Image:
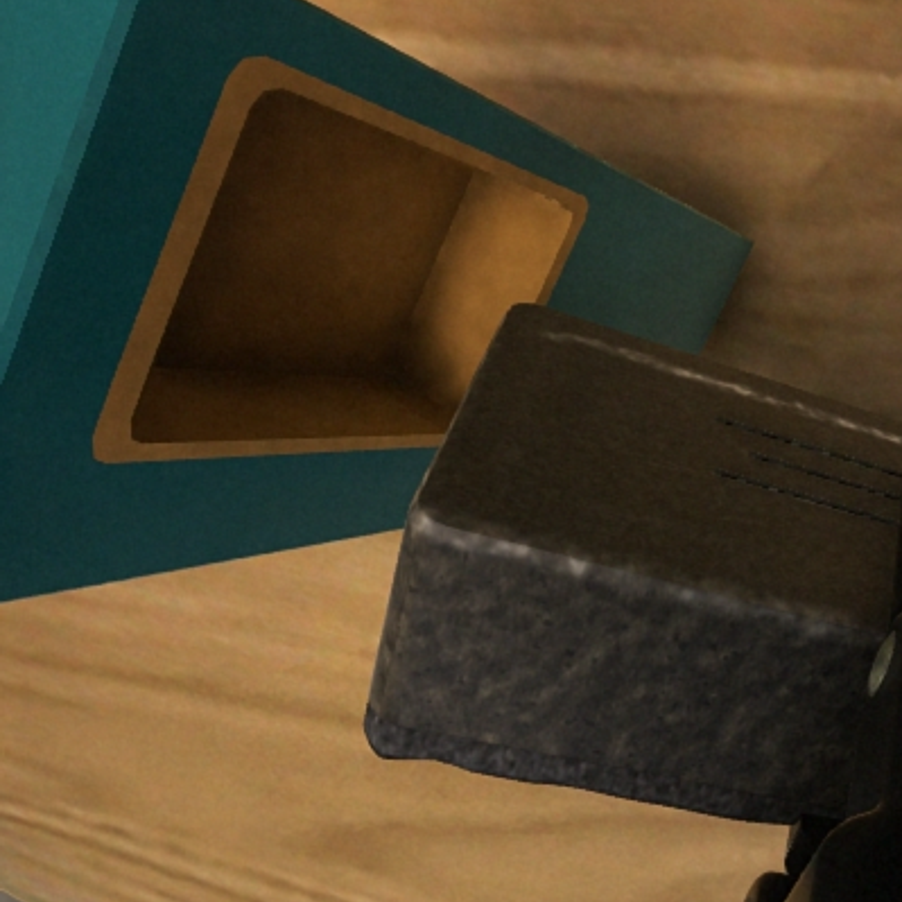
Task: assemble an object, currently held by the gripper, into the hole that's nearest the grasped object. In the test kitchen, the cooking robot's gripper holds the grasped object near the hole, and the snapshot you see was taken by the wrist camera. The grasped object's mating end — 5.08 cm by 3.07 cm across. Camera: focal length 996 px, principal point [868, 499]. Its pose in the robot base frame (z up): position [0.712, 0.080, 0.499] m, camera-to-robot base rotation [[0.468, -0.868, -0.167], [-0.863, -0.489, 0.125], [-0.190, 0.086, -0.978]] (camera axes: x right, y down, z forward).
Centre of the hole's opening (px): [397, 303]
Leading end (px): [440, 494]
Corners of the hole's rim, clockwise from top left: [261, 79], [577, 208], [476, 432], [119, 447]
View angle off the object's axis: 85 degrees
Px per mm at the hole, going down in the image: 8.9
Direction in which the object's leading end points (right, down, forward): [-0.92, -0.27, -0.30]
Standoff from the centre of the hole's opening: 16.3 mm
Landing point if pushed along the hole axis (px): [323, 423]
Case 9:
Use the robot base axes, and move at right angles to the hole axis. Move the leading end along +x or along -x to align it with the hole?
+x
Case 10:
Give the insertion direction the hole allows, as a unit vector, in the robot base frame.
[0.00, 1.00, 0.00]
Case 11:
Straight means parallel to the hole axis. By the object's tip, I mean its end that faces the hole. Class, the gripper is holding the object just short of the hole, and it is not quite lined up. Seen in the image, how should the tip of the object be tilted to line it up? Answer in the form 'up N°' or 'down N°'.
up 16°
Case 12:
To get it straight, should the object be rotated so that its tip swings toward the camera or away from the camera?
Away from the camera
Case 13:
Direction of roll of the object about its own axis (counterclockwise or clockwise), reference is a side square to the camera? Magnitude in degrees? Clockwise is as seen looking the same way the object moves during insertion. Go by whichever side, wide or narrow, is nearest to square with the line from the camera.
35 degrees counterclockwise
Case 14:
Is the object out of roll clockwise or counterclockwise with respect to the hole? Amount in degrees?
18 degrees counterclockwise
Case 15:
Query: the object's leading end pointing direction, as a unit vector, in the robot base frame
[-0.15, 0.88, 0.45]
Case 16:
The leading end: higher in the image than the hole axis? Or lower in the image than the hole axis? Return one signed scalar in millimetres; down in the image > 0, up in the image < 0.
15.8
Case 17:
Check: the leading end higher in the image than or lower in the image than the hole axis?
Lower
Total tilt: 28 degrees
